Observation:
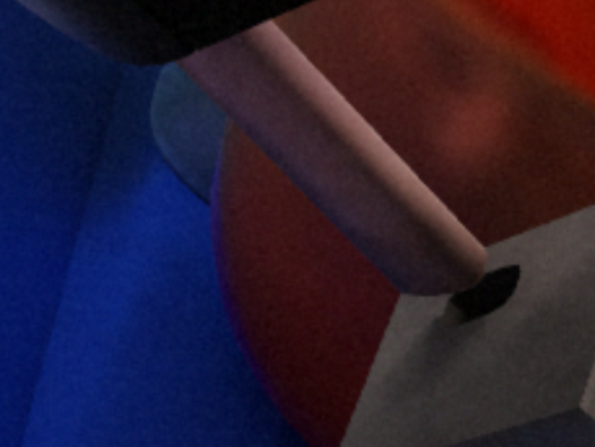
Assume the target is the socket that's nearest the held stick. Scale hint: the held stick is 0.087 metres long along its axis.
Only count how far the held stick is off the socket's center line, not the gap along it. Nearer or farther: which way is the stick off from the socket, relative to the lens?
Farther
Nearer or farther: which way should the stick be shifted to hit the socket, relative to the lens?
Nearer
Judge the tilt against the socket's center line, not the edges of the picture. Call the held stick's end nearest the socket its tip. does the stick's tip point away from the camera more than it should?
yes
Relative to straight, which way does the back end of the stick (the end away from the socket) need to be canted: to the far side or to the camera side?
Far side
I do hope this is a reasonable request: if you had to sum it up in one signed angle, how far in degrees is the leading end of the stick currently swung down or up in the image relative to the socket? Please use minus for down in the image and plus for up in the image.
-8°
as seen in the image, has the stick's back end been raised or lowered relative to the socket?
it's been raised.
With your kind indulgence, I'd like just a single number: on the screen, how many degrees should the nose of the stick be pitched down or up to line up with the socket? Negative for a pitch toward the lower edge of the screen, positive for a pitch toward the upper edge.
+8°
